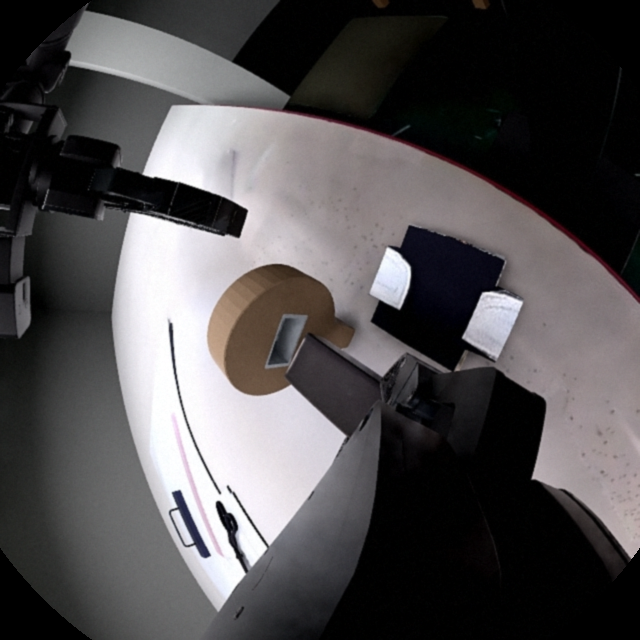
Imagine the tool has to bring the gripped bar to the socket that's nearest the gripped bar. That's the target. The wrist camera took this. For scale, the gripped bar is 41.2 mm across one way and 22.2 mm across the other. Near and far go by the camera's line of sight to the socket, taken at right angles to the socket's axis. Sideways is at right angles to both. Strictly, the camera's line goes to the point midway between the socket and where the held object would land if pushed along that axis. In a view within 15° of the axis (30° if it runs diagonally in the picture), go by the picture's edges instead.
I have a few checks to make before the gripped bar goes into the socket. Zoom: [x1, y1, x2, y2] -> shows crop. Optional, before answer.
[210, 270, 400, 460]
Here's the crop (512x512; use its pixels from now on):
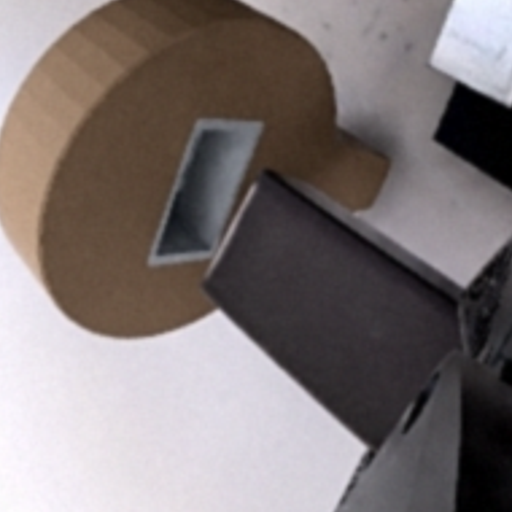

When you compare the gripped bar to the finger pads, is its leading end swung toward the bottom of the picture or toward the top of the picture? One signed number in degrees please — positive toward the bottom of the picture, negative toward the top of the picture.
-0.2

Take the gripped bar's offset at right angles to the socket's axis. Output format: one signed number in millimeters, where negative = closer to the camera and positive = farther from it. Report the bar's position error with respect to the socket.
10

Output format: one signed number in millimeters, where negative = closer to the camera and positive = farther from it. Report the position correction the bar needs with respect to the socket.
-10

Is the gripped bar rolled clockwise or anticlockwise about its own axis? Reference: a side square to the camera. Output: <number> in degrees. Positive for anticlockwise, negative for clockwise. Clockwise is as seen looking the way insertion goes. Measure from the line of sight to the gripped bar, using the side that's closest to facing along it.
+17.2

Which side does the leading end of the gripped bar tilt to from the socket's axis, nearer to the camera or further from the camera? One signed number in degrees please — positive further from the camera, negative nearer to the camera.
+6.8

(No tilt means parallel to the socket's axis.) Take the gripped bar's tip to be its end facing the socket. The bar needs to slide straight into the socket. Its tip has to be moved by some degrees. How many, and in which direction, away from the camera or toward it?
6.8 degrees, toward the camera.

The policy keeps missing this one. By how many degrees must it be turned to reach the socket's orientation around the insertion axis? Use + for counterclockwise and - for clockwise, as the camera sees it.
12.8°

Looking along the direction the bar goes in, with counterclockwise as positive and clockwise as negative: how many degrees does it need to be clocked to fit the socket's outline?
12.8°
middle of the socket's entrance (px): (205, 194)
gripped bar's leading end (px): (253, 234)
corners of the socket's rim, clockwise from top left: (198, 129), (256, 131), (211, 250), (154, 256)
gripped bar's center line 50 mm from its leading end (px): (368, 327)
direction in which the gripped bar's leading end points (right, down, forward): [-0.62, -0.39, 0.68]
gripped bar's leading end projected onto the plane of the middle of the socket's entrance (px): (221, 207)
